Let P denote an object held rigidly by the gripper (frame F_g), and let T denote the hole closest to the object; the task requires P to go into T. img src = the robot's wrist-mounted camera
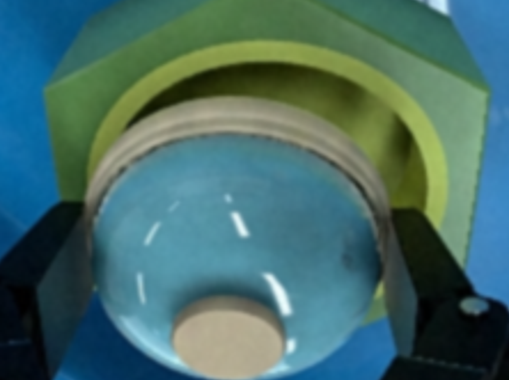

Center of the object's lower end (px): [238, 222]
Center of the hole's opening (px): [267, 203]
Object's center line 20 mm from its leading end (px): [233, 281]
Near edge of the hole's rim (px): [276, 61]
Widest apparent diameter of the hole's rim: 320 px
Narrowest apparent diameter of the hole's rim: 252 px
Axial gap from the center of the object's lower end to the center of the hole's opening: 1.9 mm
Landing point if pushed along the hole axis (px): [238, 217]

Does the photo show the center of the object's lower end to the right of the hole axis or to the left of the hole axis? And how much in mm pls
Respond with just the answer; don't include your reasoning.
6.1 mm left

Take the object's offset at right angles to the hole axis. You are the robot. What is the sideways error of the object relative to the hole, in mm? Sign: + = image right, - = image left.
-6.1 mm

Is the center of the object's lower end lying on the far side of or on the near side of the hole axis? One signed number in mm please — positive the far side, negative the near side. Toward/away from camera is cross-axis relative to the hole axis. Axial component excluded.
4.5

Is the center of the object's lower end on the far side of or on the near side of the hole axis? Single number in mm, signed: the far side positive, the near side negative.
4.5
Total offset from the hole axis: 7.6 mm
